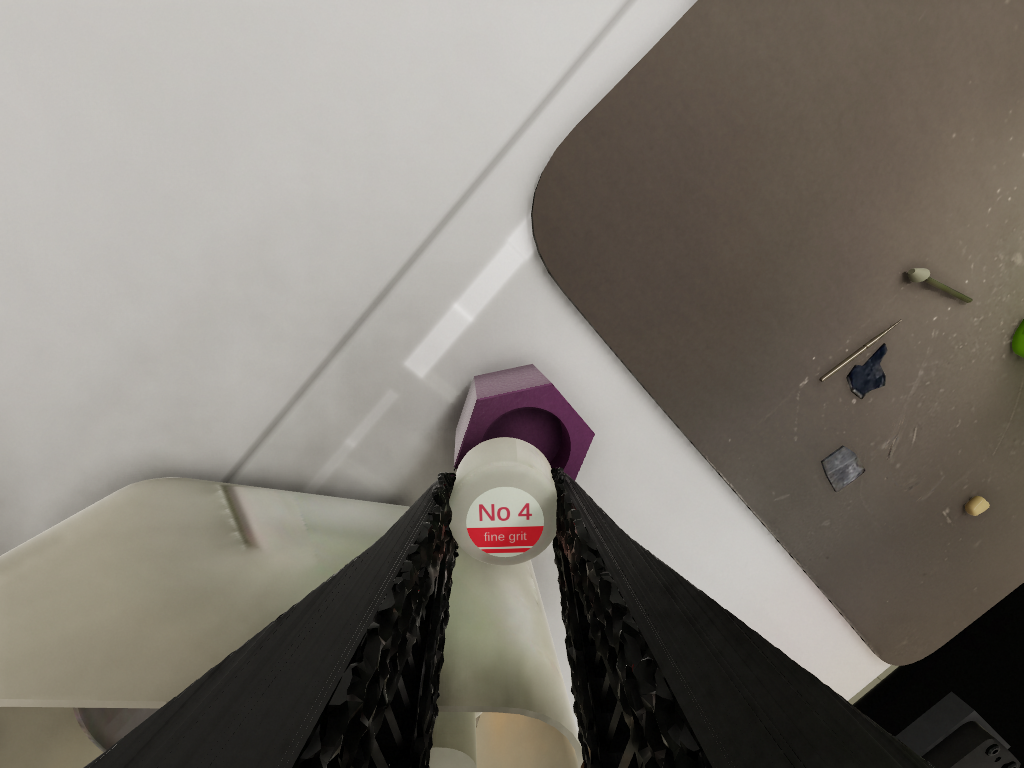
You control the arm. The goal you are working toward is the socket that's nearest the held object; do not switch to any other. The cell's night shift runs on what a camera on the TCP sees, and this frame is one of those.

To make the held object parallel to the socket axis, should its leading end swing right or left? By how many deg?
6° left
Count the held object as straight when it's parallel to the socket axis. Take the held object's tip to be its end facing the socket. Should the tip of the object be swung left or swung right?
It should be swung left.
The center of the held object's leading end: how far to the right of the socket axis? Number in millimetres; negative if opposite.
-10
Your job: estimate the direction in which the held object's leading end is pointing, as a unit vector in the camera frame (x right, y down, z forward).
[-0.02, -0.19, 0.98]
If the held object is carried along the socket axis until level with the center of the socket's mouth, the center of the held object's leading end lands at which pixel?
(499, 461)
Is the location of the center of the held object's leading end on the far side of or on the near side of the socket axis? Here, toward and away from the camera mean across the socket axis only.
Far side
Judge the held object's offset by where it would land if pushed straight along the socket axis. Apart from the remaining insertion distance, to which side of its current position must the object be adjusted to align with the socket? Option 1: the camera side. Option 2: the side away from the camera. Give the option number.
1
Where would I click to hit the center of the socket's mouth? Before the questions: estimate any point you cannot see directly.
(526, 450)
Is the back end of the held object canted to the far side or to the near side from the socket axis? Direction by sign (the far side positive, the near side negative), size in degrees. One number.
-6
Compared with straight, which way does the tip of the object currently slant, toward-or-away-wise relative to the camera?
Away from the camera
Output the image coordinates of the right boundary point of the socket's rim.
(569, 436)
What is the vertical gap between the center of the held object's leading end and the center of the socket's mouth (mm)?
14
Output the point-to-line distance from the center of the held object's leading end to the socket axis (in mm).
10
